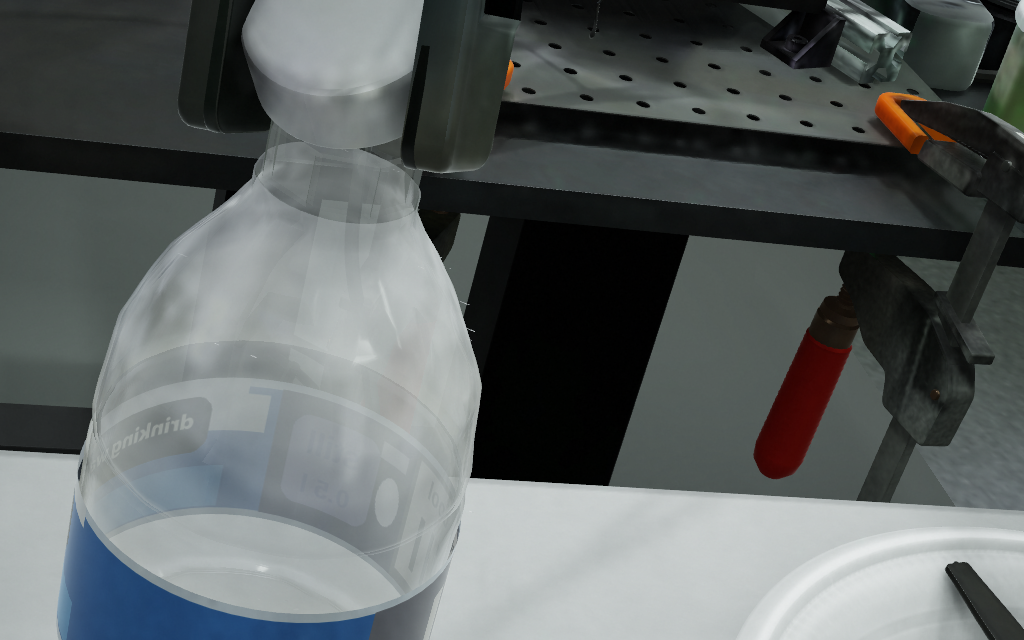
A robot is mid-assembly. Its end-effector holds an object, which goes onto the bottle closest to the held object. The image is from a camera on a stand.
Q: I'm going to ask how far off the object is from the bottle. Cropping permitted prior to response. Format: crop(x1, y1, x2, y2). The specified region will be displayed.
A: crop(180, 0, 550, 370)
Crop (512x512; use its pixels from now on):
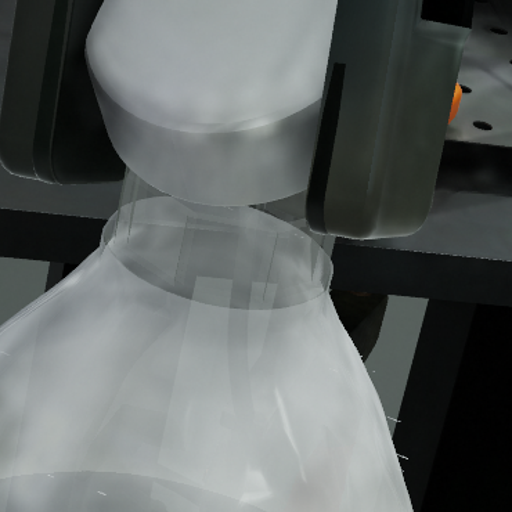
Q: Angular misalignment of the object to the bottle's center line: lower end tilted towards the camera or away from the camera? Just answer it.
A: Away
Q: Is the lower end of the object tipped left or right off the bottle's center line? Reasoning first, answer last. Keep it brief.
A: Lower end at (247, 100)
10 mm back along its center line: (231, 34)
If it were straight, that would be at (265, 11)
The difference has a component of 29.1 px left
At about 9.92 px/mm, that's 29.1 / 9.92 = 2.9 mm
Its upper end leans asin(2.9 / 10) = 17° that way, so its lower end points right
Final answer: Right
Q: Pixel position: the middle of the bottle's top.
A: (234, 177)
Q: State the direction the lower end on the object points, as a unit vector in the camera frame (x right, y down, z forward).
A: [0.09, 0.55, 0.83]
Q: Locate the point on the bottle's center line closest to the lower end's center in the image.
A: (250, 100)
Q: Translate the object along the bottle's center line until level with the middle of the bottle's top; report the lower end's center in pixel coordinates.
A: (230, 176)
